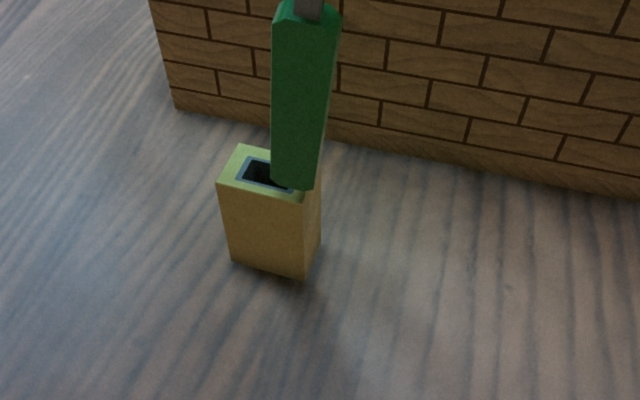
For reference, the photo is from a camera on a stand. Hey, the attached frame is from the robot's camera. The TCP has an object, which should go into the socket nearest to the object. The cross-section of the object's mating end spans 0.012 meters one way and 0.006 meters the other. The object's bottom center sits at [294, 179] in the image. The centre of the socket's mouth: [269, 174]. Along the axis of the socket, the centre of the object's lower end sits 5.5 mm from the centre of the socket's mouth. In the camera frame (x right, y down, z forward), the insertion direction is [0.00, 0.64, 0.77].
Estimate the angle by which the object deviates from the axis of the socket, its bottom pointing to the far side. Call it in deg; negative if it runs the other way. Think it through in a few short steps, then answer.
If it were straight, the object would be seen about 42° from end-on
It's seen about 29° from end-on
Its tail end leans 42 - 29 = 13° to the near side, so its bottom points to the far side
=> 13
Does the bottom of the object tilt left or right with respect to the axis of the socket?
Left
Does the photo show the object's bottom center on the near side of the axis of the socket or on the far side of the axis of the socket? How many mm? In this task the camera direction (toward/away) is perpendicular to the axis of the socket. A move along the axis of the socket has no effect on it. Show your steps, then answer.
Bottom at [294, 179], socket at [269, 174]
Gap along the axis ≈ 5.5 mm
Pushed straight in, it lands at [294, 192]
Its miss has a component of 20.2 px to the near side
Scale that way ≈ 2.66 px/mm
Offset = 20.2 / 2.66 = 7.6 mm
=> 7.6 mm to the near side
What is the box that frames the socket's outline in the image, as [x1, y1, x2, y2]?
[241, 159, 297, 190]
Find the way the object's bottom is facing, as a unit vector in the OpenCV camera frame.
[-0.08, 0.45, 0.89]
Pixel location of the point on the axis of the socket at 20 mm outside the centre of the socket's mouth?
[264, 122]
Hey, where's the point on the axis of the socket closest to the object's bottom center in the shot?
[267, 161]
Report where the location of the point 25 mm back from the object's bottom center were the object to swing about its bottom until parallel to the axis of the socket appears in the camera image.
[290, 109]
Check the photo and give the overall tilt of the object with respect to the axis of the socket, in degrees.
14
